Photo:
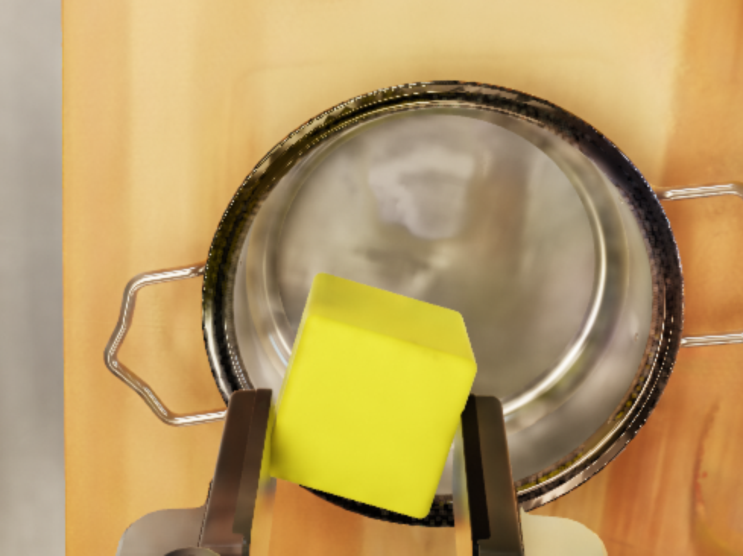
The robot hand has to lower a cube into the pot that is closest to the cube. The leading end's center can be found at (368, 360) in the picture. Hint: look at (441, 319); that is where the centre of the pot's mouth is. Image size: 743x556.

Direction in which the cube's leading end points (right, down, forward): [0.02, -0.18, 0.98]

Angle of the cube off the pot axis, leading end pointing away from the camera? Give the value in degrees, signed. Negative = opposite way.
+6

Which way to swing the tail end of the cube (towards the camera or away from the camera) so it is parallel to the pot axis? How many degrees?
Away, 6 degrees
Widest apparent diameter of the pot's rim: 465 px
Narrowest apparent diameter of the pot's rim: 428 px
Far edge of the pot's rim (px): (454, 520)
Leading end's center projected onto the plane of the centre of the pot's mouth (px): (368, 320)

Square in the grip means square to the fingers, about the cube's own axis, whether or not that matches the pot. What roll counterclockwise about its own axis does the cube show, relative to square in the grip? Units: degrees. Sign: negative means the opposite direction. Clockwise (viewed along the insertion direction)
-16
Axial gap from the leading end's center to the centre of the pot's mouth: 0.019 m

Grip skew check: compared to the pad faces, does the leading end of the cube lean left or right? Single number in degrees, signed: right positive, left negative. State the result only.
-1
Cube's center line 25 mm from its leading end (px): (368, 411)
